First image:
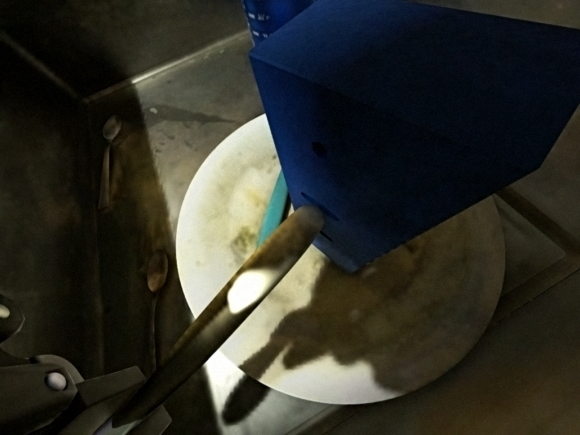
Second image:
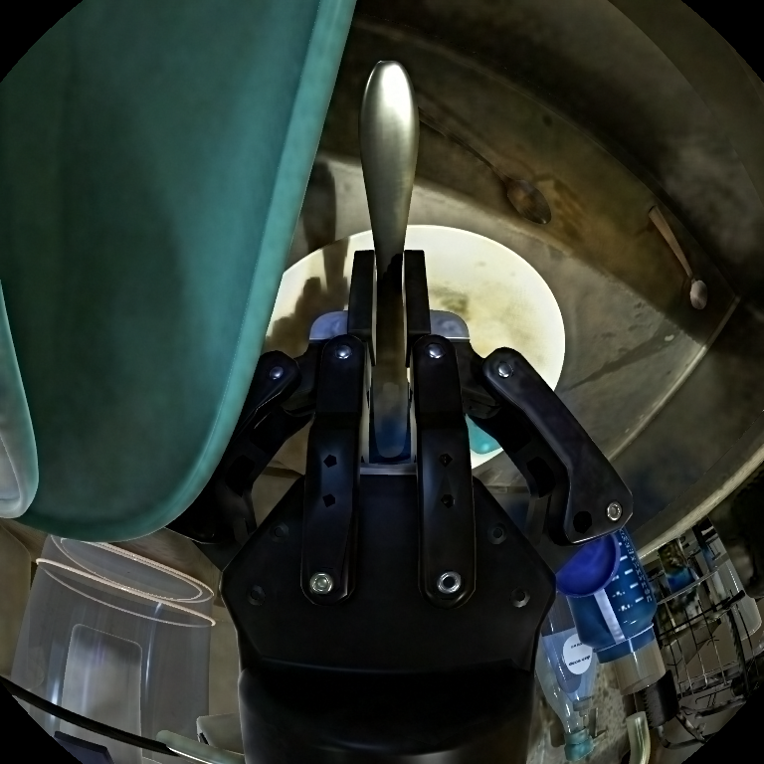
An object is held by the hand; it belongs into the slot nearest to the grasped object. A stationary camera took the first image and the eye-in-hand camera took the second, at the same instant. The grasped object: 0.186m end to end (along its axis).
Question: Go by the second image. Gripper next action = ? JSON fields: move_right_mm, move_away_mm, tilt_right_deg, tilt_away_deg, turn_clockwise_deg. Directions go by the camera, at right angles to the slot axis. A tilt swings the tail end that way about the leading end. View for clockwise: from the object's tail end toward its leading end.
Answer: {"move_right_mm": 0.5, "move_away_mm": 0.1, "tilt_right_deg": 0, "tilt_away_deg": -5, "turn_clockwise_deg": 0}
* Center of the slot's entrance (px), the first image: (319, 206)
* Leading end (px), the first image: (319, 207)
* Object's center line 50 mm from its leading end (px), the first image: (239, 296)
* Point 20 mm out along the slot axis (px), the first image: (288, 239)
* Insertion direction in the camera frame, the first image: [0.68, -0.71, 0.19]
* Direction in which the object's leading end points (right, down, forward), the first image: [0.67, -0.73, 0.11]
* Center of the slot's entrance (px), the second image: (391, 457)
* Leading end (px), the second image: (390, 457)
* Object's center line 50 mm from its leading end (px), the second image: (391, 387)
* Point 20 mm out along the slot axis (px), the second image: (391, 435)
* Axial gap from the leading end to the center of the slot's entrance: 1 mm
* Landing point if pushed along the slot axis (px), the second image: (390, 457)
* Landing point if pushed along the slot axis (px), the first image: (319, 206)
